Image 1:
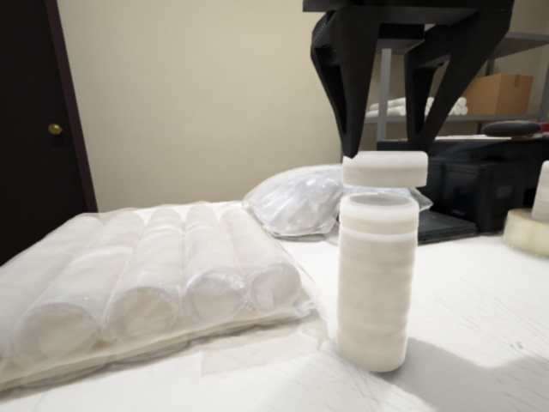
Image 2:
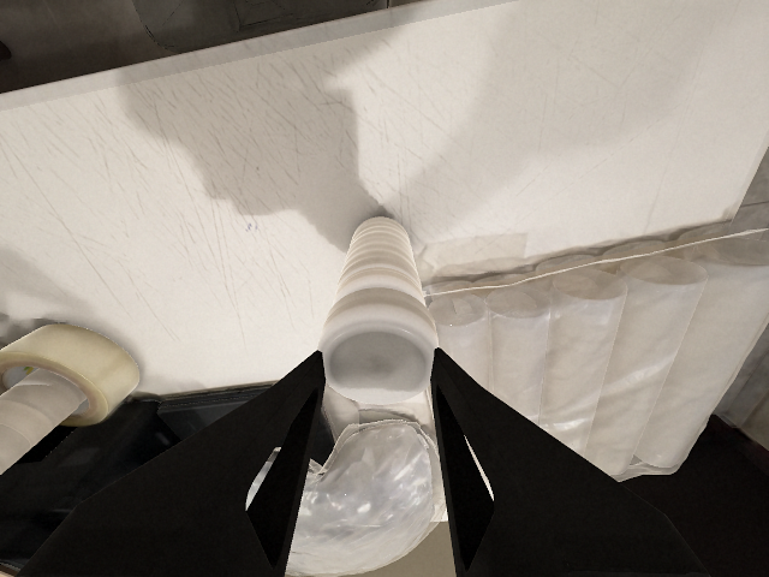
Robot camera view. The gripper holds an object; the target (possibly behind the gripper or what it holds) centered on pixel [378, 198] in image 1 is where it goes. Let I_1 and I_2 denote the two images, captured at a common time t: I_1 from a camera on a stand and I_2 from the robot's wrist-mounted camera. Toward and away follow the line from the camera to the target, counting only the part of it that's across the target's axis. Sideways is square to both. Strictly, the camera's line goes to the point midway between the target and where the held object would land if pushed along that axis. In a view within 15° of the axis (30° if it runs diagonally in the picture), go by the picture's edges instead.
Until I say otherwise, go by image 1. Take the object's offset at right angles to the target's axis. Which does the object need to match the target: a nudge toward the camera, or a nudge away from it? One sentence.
It needs a nudge away from the camera.
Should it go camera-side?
No.
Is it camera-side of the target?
Yes.
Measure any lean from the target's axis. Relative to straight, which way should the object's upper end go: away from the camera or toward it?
Its upper end should go toward the camera.
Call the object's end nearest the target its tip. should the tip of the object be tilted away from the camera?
yes
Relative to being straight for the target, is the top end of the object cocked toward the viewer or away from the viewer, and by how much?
Away from the viewer, 3°
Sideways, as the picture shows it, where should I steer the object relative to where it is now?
Further left
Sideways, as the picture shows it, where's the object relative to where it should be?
Too far right
